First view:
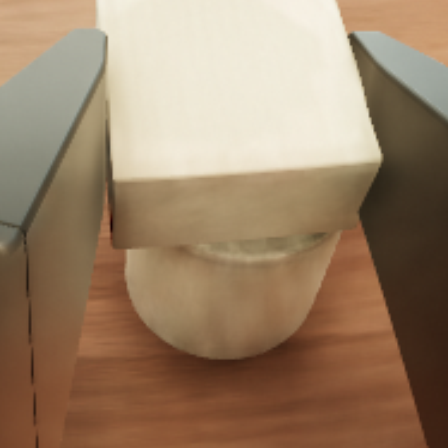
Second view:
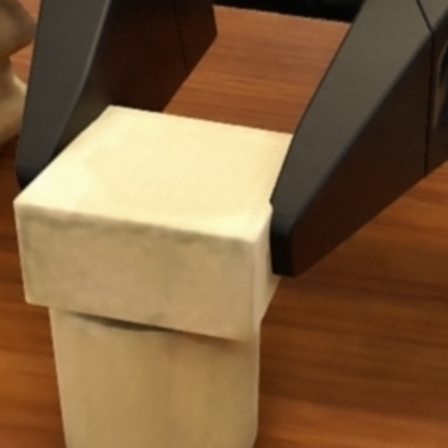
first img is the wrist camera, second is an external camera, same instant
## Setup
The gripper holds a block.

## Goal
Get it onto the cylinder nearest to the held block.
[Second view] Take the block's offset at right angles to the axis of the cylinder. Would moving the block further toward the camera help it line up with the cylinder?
No
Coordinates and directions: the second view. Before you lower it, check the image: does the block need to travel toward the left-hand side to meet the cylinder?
Yes
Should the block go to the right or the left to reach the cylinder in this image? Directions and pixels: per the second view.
The left
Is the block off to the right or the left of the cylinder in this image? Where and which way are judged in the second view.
The right
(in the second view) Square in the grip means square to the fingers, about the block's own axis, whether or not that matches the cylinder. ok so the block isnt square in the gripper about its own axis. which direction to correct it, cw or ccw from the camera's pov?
cw
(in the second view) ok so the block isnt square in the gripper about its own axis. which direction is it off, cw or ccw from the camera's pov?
ccw
